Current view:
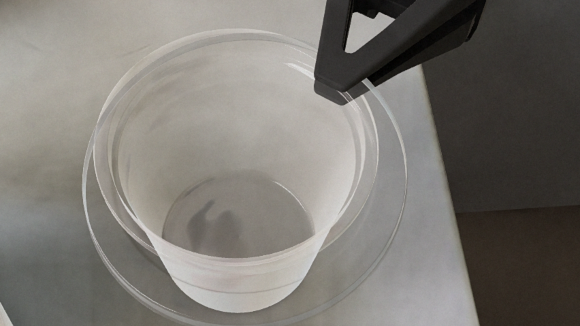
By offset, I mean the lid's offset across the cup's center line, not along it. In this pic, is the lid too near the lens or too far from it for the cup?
Too near
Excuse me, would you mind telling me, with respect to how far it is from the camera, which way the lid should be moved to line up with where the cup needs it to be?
Farther from the camera
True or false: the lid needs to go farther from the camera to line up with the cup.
True
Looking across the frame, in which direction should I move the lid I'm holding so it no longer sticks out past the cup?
To the left.
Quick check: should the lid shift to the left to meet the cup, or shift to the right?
It should shift to the left.
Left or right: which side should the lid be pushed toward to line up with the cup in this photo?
left
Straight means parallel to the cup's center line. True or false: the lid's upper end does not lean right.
true
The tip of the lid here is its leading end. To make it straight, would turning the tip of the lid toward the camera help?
Yes
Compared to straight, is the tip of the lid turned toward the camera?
No
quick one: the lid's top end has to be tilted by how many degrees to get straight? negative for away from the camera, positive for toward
-3°
